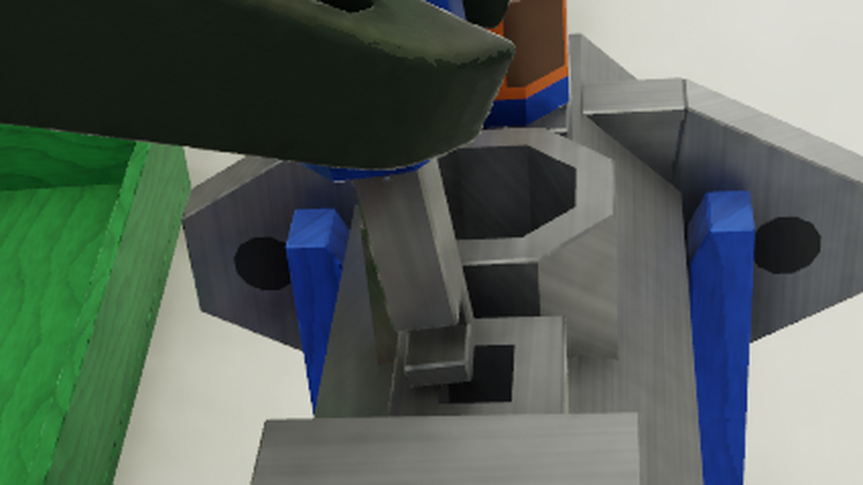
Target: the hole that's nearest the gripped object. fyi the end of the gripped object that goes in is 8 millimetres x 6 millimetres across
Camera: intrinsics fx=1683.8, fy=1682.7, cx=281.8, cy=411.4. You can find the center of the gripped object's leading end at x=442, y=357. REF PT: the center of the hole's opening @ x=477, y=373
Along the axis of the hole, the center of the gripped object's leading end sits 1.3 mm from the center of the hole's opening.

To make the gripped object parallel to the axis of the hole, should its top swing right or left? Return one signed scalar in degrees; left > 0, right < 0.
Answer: -6.5
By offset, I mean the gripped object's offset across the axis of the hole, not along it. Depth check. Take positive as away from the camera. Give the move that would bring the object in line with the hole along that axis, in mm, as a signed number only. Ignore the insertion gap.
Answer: -1.3
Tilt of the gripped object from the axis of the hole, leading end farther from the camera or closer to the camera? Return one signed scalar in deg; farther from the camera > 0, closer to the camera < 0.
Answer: +3.2
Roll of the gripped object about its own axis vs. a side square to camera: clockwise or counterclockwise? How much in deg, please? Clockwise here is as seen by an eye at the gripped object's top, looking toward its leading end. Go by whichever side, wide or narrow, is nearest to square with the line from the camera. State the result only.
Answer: 12.9 degrees clockwise
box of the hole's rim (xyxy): [437, 344, 515, 404]
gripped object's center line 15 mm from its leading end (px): x=410, y=230
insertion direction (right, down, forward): [0.14, 0.77, 0.62]
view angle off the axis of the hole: 52.0 degrees
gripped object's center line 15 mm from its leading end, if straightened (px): x=429, y=222
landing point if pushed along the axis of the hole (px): x=443, y=368
